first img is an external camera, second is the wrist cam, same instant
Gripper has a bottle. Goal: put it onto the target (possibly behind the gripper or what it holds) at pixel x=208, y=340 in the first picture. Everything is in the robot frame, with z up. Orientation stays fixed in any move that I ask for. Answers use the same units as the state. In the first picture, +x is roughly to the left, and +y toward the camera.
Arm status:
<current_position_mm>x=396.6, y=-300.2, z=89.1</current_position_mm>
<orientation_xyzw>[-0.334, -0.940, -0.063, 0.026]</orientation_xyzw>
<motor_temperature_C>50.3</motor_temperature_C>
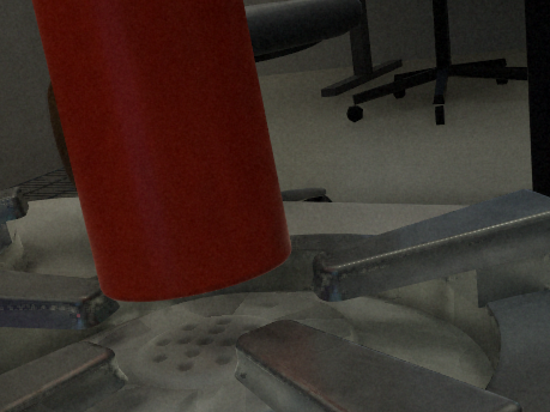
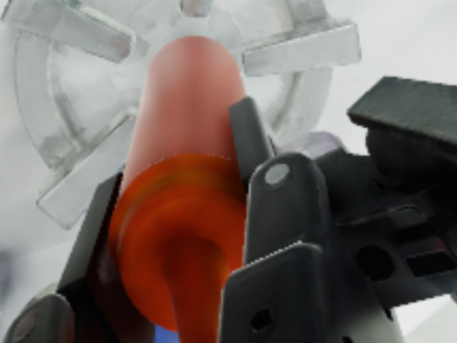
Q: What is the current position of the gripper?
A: x=396.6, y=-300.2, z=89.1
